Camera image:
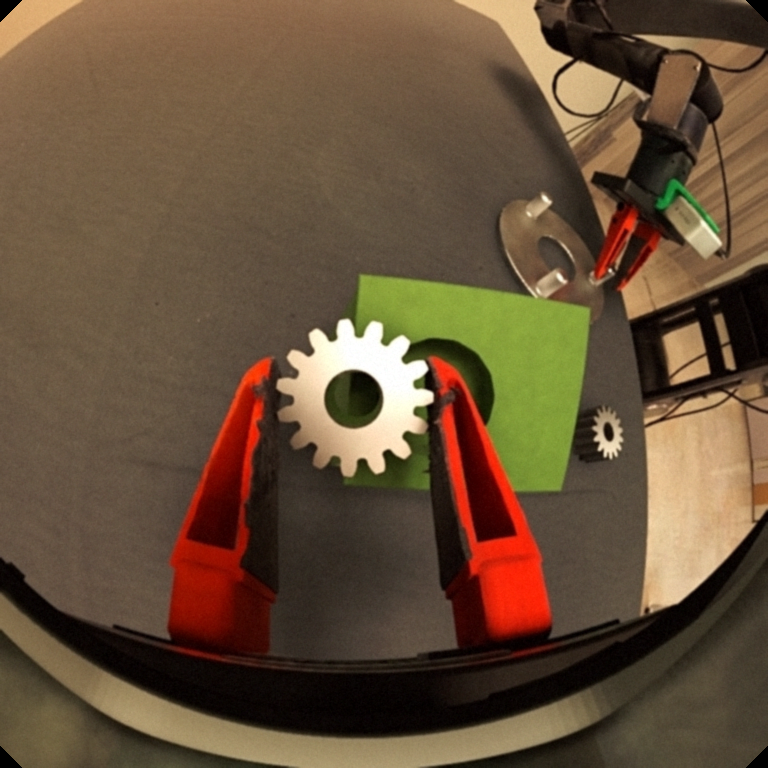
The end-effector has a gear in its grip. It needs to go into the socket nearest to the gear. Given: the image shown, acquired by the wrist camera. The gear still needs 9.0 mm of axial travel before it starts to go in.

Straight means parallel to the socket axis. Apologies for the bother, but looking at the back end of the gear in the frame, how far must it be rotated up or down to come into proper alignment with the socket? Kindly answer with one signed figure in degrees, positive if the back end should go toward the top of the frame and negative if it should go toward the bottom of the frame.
-7°

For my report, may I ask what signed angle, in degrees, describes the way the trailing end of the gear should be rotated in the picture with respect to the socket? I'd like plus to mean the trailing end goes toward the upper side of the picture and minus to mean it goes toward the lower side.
-7°

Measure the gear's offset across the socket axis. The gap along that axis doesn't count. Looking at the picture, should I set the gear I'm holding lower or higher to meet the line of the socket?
lower

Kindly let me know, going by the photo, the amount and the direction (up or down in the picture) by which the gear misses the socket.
Up, 3.5 mm

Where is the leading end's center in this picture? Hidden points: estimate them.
(357, 394)

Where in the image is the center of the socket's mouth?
(437, 399)

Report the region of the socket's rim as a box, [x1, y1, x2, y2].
[376, 338, 494, 456]

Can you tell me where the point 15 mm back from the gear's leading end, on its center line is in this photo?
(355, 396)

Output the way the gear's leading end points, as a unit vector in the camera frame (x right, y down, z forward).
[-0.04, -0.02, 1.00]

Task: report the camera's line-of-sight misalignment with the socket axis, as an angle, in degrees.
15

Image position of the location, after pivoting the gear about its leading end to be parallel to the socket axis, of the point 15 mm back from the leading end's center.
(355, 403)

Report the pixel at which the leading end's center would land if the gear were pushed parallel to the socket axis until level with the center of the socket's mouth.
(357, 390)

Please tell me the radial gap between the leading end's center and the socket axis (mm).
28.6
